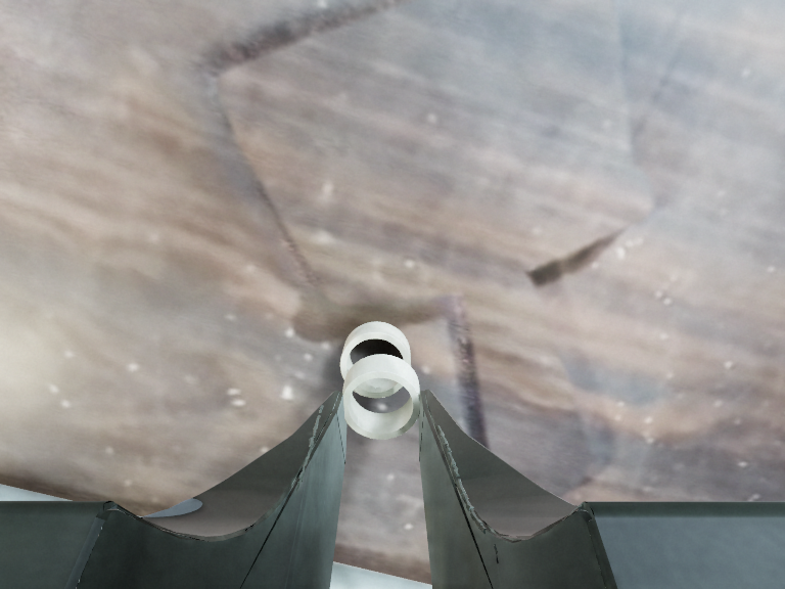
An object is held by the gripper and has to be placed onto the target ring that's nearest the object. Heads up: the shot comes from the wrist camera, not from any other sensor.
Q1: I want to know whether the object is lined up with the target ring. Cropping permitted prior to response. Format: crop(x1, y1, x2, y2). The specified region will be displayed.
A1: crop(300, 290, 470, 460)
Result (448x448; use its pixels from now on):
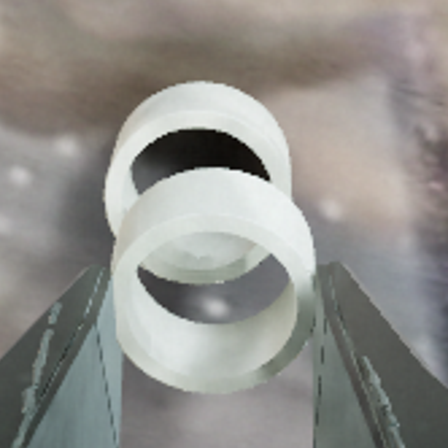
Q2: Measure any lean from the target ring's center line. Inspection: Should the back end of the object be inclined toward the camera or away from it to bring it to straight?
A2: The back end should be inclined 6° toward the camera.
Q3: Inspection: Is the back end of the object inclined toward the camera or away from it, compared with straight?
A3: The back end is inclined 6° away from the camera.
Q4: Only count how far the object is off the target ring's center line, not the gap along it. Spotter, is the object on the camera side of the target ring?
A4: No
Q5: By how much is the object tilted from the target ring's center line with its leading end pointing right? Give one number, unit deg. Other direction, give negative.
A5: -1
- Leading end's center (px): (214, 255)
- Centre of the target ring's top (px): (198, 199)
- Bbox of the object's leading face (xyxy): [114, 166, 313, 340]
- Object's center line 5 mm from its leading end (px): (212, 281)
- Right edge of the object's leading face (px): (313, 263)
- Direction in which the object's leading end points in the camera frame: [0.01, -0.36, 0.93]
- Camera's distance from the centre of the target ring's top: 15.9 cm
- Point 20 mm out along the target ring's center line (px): (189, 277)
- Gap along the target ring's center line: 9.6 mm
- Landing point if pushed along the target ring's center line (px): (216, 219)
